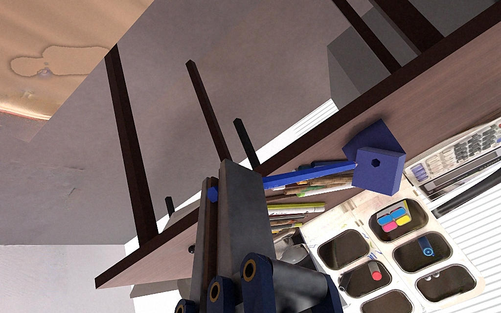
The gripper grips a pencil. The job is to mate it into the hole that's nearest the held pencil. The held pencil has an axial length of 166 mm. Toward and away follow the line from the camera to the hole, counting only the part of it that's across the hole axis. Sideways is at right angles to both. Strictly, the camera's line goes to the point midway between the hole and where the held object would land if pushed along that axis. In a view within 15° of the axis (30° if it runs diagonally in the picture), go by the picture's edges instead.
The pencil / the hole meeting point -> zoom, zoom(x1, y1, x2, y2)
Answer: zoom(310, 120, 410, 220)
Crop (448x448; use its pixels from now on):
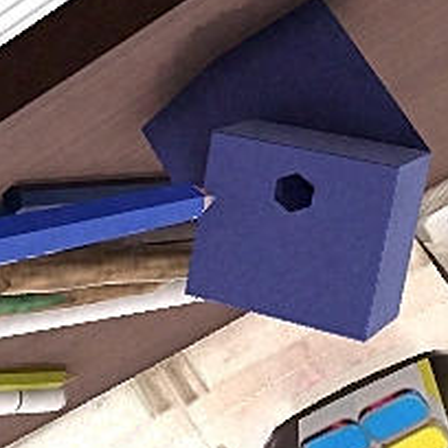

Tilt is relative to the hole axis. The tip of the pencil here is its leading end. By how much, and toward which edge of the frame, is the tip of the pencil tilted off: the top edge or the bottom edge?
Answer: 3.3° toward the bottom edge

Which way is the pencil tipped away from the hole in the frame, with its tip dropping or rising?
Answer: dropping

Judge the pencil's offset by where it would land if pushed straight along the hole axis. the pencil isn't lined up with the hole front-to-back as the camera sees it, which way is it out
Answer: back, away from the camera

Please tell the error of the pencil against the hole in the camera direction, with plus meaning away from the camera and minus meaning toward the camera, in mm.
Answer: +4 mm
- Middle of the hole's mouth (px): (293, 192)
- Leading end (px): (212, 196)
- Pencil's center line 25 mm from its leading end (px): (156, 208)
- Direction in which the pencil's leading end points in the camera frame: [0.65, -0.07, 0.76]
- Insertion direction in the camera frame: [0.62, -0.12, 0.77]
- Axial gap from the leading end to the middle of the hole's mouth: 31 mm
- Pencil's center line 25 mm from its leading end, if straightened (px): (161, 215)
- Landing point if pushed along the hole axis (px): (266, 176)
